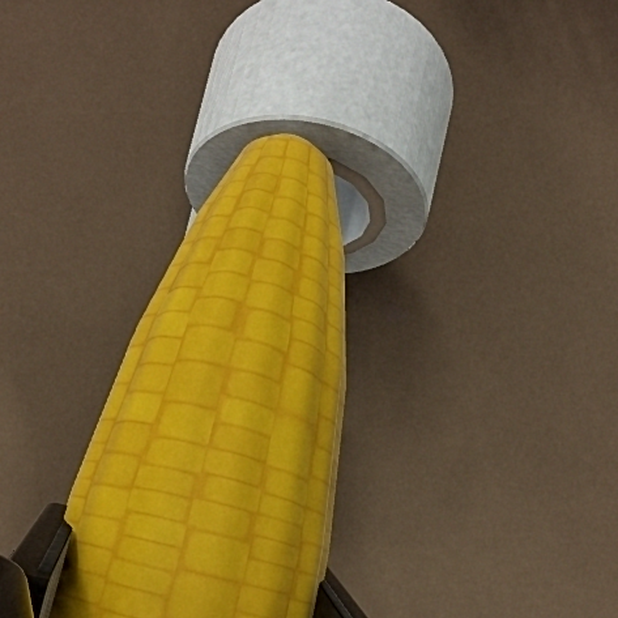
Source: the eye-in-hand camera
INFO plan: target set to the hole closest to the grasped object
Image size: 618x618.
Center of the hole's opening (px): (301, 211)
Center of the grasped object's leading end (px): (289, 154)
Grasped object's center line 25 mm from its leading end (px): (261, 270)
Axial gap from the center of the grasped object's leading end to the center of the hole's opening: 3.6 mm
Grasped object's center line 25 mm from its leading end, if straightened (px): (261, 272)
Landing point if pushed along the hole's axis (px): (293, 138)

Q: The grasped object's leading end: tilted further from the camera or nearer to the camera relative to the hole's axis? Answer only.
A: Further

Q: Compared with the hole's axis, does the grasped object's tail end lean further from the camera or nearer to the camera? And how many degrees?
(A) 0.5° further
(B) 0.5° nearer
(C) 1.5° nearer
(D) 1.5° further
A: C

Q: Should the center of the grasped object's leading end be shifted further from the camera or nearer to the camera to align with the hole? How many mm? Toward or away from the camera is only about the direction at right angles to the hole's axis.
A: 22.8 mm further

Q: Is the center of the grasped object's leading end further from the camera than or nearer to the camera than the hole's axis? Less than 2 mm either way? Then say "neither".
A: Nearer
